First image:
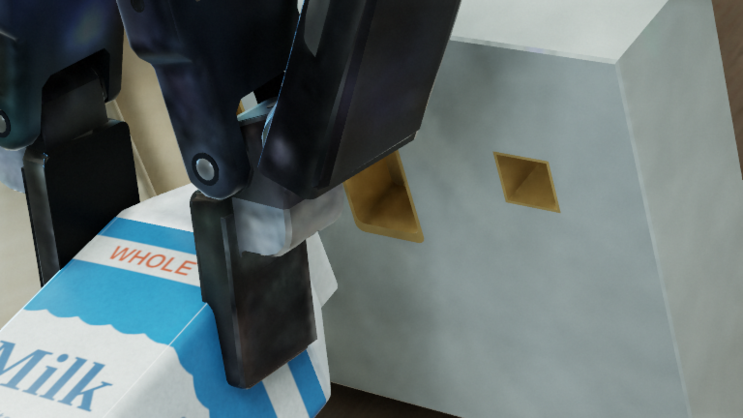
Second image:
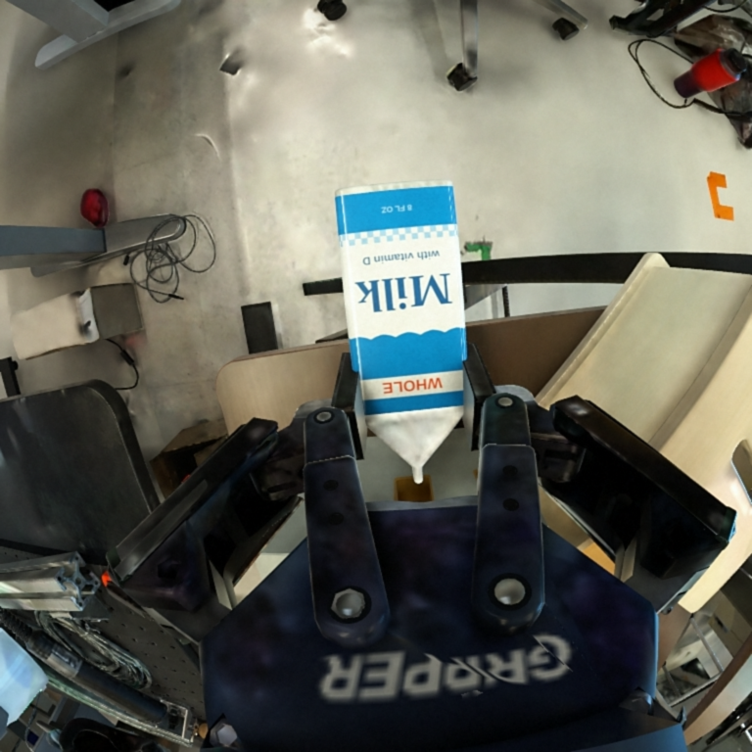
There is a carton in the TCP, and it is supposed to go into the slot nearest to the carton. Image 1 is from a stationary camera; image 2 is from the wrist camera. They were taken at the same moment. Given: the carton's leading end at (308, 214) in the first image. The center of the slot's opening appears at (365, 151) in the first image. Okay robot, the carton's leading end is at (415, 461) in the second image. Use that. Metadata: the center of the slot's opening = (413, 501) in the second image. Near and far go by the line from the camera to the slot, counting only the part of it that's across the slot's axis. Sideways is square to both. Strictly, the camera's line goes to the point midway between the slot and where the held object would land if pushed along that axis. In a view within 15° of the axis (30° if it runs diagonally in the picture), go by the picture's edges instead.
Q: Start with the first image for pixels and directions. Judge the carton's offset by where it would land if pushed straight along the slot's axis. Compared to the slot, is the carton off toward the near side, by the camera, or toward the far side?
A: Toward the far side, 2.8 mm.
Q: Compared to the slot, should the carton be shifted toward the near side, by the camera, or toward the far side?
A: Toward the near side, 2.8 mm.
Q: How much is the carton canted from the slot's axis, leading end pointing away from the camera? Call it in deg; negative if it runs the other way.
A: -1
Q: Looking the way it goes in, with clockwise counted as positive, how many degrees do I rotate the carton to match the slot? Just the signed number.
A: +2
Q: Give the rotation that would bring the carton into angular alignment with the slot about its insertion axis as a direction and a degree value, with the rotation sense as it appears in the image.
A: clockwise 2 deg
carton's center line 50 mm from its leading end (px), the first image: (153, 382)
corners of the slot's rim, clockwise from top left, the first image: (308, 64), (373, 75), (419, 235), (358, 222)
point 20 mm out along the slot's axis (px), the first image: (309, 211)
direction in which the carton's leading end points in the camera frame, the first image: [0.54, -0.61, 0.57]
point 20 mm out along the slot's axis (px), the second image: (410, 462)
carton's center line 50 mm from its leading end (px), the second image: (405, 342)
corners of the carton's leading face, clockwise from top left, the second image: (408, 443), (415, 442), (423, 484), (414, 485)
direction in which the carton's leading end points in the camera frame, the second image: [0.10, 0.96, 0.26]
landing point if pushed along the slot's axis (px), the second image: (418, 498)
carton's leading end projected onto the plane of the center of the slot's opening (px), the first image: (360, 158)
